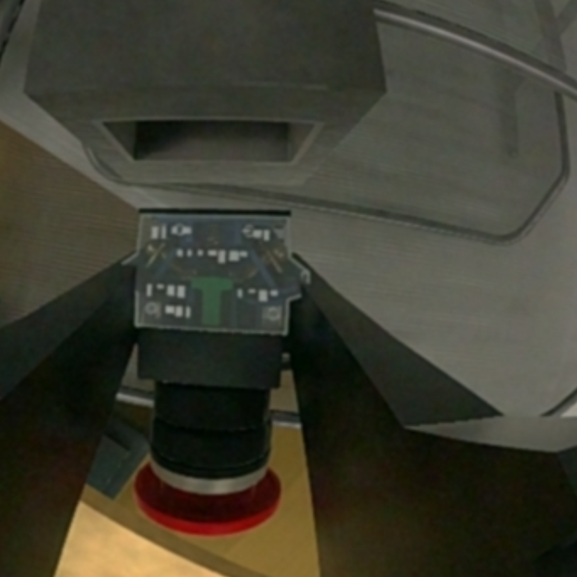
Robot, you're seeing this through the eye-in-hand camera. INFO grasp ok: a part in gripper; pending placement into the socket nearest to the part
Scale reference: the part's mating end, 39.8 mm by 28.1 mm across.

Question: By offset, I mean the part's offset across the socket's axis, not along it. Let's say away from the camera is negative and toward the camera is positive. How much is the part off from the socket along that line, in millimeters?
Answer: -3.2 mm

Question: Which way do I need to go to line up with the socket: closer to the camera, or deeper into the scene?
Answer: Closer to the camera.

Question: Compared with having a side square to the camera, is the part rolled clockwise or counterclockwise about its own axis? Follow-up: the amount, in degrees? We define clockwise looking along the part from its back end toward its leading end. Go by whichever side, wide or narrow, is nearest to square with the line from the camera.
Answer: counterclockwise, 6 deg

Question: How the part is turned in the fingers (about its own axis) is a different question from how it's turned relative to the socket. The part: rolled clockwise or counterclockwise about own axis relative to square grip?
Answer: counterclockwise

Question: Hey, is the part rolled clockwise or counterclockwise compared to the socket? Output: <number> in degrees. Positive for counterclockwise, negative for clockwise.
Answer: 5

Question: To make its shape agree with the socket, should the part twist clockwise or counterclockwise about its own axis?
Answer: clockwise
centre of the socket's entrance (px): (209, 143)
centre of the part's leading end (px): (220, 217)
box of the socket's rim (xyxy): [100, 121, 315, 163]
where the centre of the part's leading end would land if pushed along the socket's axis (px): (221, 147)
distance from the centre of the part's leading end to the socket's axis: 4.2 mm
